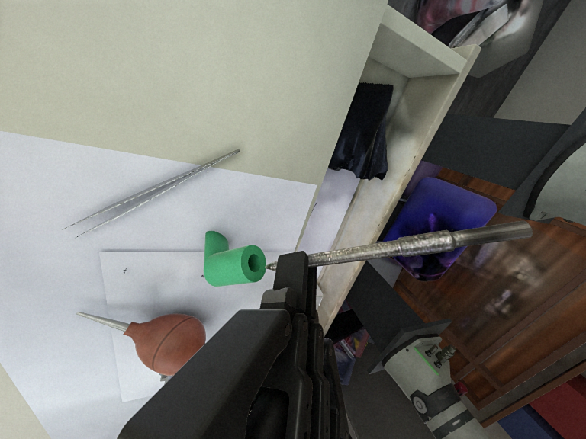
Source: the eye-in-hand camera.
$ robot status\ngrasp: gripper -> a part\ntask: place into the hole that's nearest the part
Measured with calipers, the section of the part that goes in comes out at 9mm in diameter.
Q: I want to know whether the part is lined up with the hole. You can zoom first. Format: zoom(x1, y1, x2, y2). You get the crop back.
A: zoom(220, 220, 320, 320)
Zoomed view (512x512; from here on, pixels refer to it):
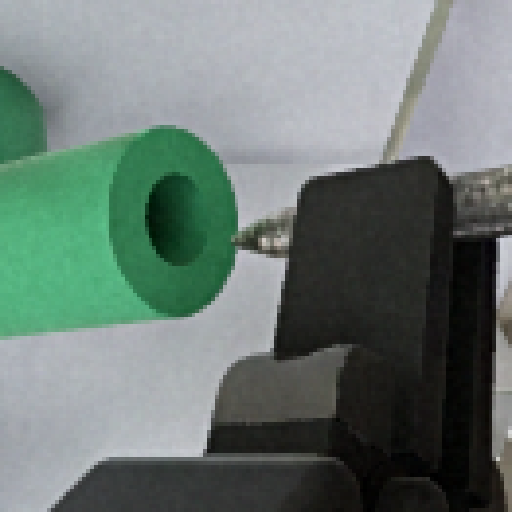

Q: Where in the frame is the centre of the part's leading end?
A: (232,241)

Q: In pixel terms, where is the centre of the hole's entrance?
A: (178,219)

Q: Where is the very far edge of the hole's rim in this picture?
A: (208,214)

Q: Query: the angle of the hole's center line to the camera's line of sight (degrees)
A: 47°

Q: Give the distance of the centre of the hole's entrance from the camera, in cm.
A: 16.6 cm

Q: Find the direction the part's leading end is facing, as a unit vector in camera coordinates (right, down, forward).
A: [-0.88, 0.22, 0.41]

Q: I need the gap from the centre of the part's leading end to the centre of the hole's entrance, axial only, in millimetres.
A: 8.9 mm

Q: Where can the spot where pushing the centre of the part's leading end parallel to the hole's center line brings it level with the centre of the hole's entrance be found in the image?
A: (189,248)

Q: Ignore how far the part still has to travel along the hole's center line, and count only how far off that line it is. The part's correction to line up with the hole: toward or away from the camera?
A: Toward

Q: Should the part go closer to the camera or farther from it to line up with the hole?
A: Closer

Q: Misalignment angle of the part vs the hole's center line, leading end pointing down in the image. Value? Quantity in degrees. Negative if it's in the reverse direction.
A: -1

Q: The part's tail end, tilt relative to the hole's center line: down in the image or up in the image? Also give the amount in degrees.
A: down, 1°

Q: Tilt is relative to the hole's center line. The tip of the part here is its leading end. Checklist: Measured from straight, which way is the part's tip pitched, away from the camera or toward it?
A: The tip is pitched 5° toward the camera.
